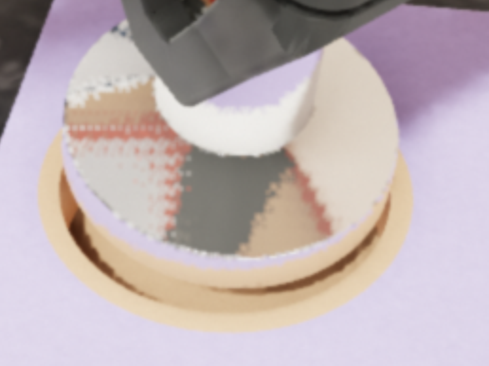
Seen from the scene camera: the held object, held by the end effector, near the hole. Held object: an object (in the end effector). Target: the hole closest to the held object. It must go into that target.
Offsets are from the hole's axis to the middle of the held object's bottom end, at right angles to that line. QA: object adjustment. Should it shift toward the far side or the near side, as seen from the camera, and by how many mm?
Near side, 1 mm
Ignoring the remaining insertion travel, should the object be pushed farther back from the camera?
No.
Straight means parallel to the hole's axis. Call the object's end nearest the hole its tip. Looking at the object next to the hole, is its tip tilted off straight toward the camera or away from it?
Its tip is tilted off away from the camera.
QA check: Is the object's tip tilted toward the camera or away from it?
The tip is tilted 8.2° away from the camera.
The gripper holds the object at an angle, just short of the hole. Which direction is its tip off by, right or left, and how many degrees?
Left, 4.4 degrees
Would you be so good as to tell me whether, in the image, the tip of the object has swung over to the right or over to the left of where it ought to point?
It has swung 4.4° over to the left.
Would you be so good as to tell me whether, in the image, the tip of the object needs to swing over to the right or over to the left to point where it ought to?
It needs to swing 4.4° over to the right.
